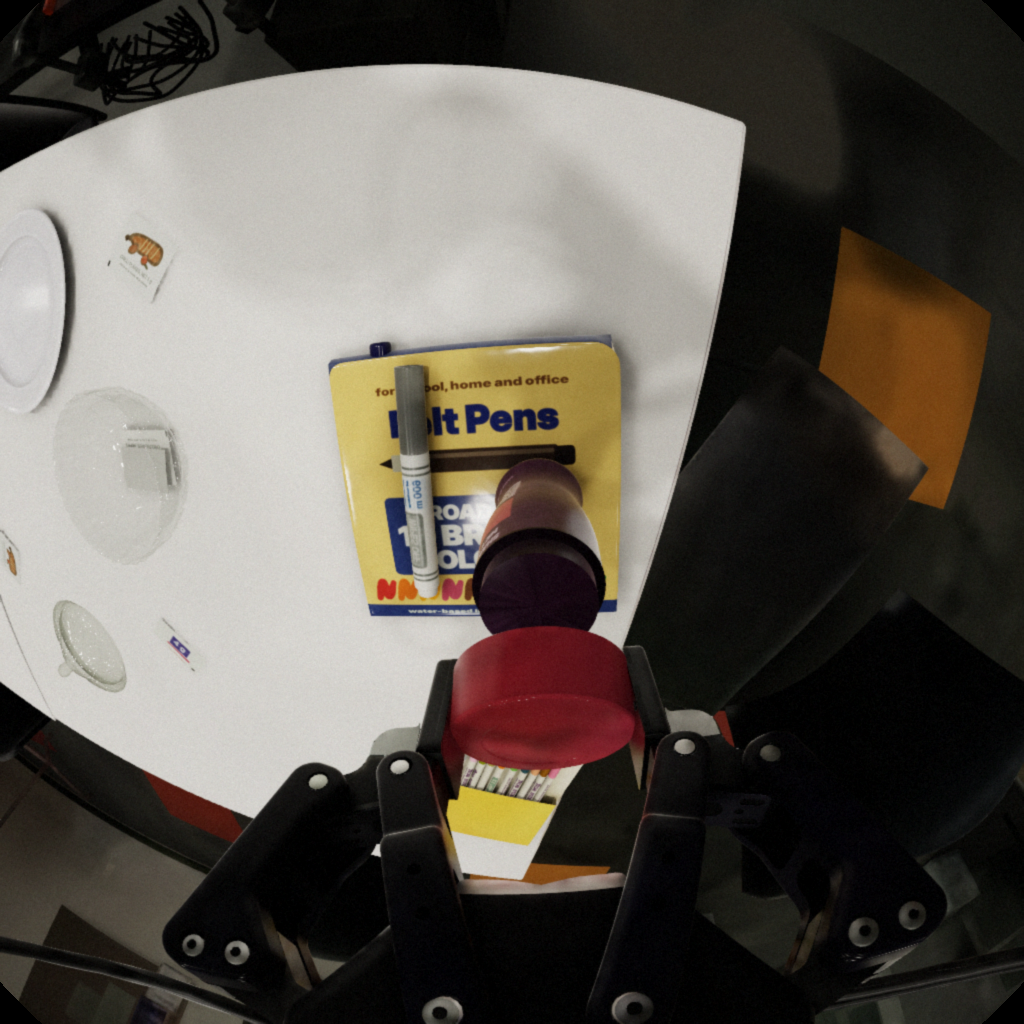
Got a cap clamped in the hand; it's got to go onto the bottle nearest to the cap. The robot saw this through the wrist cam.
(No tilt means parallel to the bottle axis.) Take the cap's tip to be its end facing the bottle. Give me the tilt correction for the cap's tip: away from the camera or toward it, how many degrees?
Away from the camera, 18°

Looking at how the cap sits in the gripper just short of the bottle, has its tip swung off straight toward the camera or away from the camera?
Its tip has swung 18° toward the camera.

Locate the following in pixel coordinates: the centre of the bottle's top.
(538, 606)

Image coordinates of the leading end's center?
(541, 676)

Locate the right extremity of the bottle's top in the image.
(599, 605)

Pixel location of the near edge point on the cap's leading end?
(542, 625)

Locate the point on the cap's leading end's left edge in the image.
(454, 677)

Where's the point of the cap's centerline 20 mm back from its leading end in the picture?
(543, 740)

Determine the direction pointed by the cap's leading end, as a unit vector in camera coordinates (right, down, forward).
[0.00, -0.64, 0.77]

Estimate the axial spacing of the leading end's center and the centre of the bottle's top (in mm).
36.6 mm

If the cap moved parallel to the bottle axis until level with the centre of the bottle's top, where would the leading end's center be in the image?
(541, 607)
